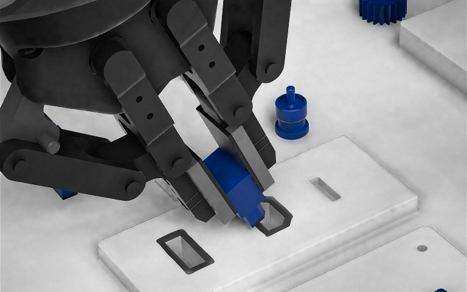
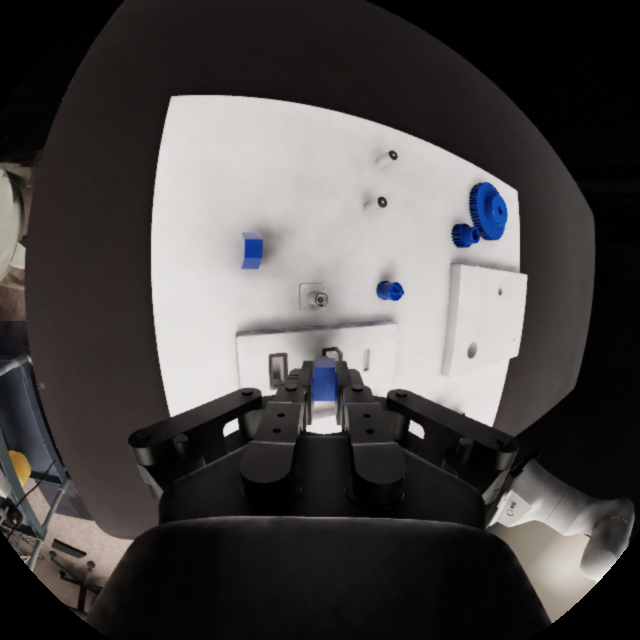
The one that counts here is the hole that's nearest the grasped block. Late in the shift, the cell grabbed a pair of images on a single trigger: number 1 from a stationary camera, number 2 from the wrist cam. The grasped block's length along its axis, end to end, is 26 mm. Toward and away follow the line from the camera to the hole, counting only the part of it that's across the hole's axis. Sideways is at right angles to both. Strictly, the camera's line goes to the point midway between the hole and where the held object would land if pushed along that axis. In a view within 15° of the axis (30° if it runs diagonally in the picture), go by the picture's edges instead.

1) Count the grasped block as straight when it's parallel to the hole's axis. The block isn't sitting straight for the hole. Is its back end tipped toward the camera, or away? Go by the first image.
Toward

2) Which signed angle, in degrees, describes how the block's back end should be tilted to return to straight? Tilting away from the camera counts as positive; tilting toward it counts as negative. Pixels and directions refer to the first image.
+12.4°

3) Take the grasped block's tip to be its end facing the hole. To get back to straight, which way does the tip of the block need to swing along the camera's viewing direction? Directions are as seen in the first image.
Toward the camera

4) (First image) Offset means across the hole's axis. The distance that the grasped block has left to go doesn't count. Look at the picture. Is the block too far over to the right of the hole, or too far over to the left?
left

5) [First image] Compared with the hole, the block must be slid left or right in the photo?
Right

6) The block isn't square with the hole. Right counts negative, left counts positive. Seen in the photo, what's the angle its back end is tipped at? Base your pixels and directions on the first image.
19.7°

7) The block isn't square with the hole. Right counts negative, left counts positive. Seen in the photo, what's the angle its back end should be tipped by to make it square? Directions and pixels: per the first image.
-19.7°

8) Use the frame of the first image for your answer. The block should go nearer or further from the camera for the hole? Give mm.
Further, 3.8 mm.
